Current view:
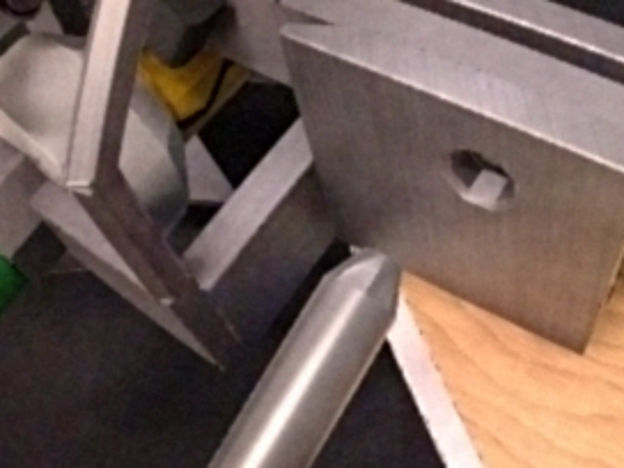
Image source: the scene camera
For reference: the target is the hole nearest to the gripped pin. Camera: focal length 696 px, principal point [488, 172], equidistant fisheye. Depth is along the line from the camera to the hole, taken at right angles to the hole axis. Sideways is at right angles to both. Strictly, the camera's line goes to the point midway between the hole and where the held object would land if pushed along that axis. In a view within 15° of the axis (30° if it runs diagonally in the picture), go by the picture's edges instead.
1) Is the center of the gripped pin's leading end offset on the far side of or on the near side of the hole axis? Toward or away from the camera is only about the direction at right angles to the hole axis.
Near side
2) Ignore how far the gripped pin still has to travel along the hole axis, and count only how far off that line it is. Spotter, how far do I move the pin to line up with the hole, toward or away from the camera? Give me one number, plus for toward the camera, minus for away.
-8.4 mm
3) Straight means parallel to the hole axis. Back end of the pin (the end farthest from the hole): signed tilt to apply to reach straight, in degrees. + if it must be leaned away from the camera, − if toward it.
-10°
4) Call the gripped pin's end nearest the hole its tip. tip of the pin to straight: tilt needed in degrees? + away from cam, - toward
+10°
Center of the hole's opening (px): [479, 180]
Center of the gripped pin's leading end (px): [385, 257]
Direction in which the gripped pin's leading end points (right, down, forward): [0.47, -0.80, 0.37]
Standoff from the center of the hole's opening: 0.0193 m
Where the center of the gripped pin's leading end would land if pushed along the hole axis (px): [474, 131]
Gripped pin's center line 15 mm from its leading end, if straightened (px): [303, 374]
